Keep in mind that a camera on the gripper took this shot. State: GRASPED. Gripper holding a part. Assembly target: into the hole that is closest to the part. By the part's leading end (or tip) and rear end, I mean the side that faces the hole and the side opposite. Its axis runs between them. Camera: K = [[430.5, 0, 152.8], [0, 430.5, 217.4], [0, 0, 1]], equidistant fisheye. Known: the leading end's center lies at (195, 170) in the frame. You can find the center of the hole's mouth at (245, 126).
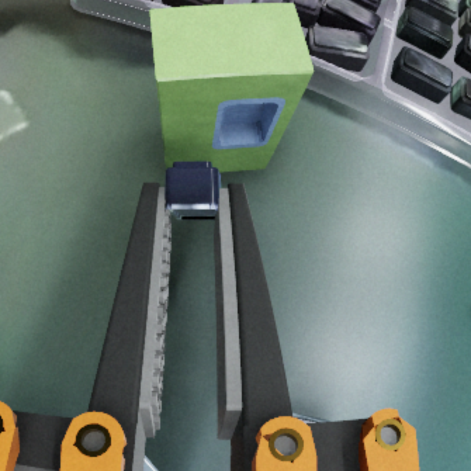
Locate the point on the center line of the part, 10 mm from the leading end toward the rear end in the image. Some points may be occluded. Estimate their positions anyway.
(195, 204)

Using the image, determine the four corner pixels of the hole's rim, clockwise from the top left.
(224, 105), (280, 102), (263, 143), (216, 146)

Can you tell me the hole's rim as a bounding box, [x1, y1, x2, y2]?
[216, 102, 280, 146]

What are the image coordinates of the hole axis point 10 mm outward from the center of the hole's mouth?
(250, 156)

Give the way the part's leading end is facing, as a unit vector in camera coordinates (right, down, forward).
[0.02, -0.99, 0.11]

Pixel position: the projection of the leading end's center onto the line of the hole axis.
(252, 166)

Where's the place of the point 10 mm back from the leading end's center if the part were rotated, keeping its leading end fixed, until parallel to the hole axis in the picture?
(199, 203)

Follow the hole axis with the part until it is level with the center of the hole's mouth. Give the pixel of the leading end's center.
(191, 130)

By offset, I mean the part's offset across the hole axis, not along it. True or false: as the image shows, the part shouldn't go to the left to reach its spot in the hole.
True

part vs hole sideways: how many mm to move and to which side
16.7 mm, right

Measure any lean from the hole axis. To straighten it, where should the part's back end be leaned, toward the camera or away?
It should be leaned toward the camera.

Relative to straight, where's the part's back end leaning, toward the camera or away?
It's leaning away from the camera.

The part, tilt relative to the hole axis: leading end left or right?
Right

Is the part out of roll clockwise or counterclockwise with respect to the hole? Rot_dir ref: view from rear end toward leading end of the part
Counterclockwise

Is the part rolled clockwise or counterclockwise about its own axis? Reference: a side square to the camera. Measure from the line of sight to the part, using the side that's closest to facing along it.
Counterclockwise

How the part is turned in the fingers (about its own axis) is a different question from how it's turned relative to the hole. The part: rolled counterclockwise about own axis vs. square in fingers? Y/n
Yes

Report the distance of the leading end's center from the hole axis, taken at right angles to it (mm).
16.8 mm
